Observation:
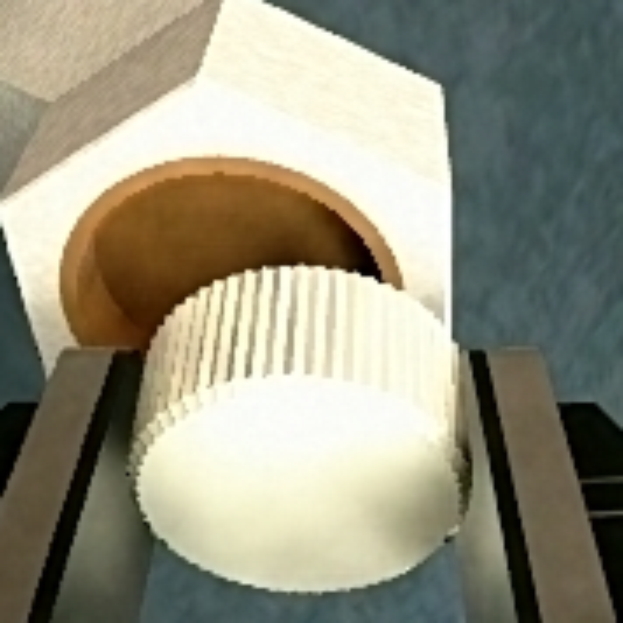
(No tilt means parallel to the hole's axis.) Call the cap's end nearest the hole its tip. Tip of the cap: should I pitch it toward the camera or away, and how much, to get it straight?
Away, 3°
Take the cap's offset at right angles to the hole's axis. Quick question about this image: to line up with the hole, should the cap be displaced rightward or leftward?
It should be displaced leftward.
